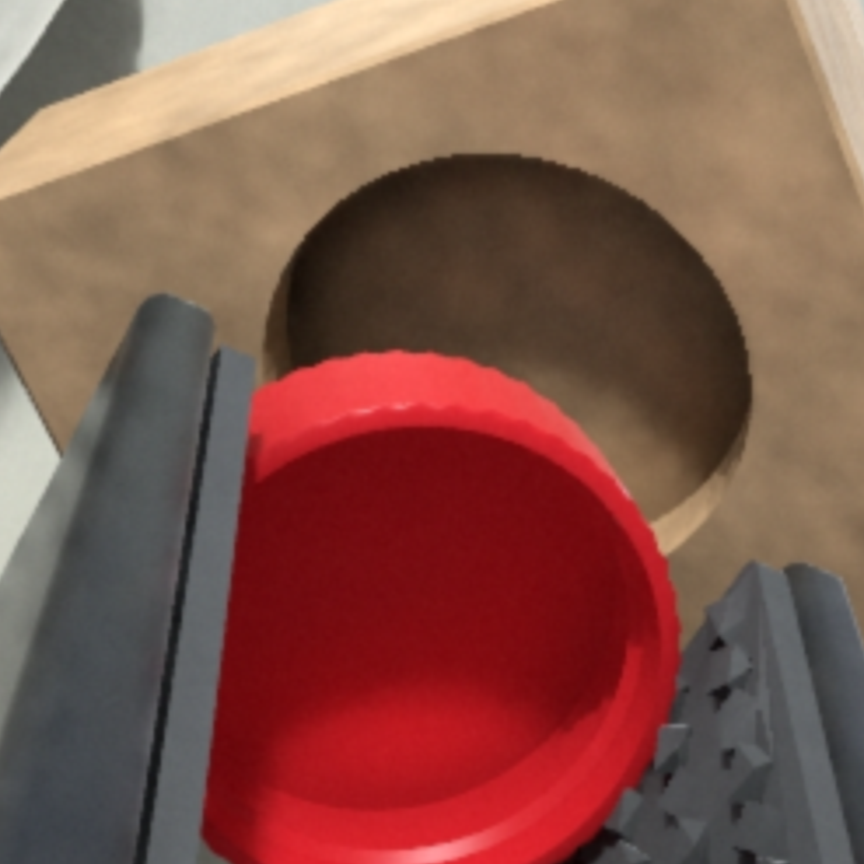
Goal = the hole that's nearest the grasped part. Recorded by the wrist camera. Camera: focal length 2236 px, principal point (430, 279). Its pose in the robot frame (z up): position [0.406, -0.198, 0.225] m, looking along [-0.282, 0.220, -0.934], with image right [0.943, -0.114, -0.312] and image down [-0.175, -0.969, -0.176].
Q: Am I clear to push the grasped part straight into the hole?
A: Not yet. Swing the grasped part's rear end 15° left and 16° away from the camera, pivoting on its leading end. Move the grasped part 2.4 mm right. Then guide it straight in.
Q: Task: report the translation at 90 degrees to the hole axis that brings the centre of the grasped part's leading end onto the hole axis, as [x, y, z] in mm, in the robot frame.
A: [1.2, -2.0, -1.4]
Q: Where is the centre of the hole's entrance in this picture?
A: (502, 385)
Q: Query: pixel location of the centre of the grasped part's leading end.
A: (386, 590)
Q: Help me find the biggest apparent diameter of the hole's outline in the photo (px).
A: 494
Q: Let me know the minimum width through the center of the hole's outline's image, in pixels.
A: 433
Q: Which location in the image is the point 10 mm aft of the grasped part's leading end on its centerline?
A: (408, 658)
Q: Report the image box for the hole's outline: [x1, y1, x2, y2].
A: [264, 153, 751, 597]
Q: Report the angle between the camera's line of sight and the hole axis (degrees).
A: 28
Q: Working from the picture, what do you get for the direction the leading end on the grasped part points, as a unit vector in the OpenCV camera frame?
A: [-0.14, -0.24, 0.96]
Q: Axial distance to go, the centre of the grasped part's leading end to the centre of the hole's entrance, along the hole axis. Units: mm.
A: 31.7 mm
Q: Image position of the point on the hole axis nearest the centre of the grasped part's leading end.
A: (416, 622)
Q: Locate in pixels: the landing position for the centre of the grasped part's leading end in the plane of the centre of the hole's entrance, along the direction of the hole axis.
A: (478, 357)
